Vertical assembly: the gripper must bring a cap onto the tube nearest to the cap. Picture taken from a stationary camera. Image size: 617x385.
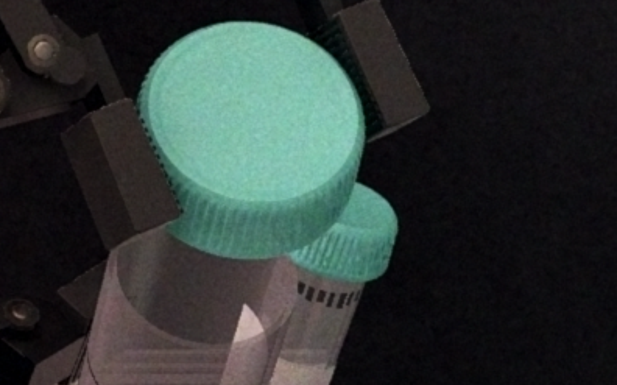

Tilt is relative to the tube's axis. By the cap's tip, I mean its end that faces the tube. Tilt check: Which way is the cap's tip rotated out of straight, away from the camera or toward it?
The tip is rotated 9° away from the camera.
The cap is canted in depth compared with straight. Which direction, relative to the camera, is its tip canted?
Away from the camera
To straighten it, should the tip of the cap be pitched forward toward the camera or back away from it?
The tip should be pitched forward toward the camera.
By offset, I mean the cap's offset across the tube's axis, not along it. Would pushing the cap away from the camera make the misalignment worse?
Yes
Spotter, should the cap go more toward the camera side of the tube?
Yes
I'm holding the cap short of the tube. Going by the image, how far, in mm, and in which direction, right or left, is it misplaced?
1 mm, right
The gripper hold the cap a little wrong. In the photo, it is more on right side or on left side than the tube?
Right side
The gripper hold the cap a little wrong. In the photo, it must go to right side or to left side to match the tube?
Left side
